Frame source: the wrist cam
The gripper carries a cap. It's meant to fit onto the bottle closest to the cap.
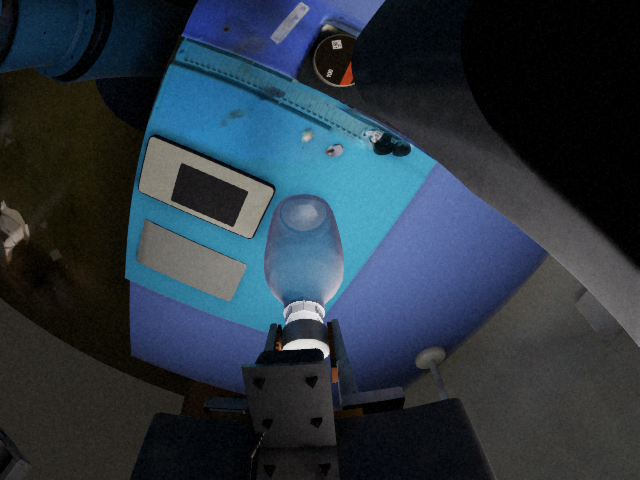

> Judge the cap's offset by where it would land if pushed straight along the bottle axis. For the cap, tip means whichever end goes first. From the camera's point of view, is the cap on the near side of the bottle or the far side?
The far side.
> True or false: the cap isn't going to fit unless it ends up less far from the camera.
True
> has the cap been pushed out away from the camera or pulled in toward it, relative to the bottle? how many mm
pushed out away from the camera, 3 mm
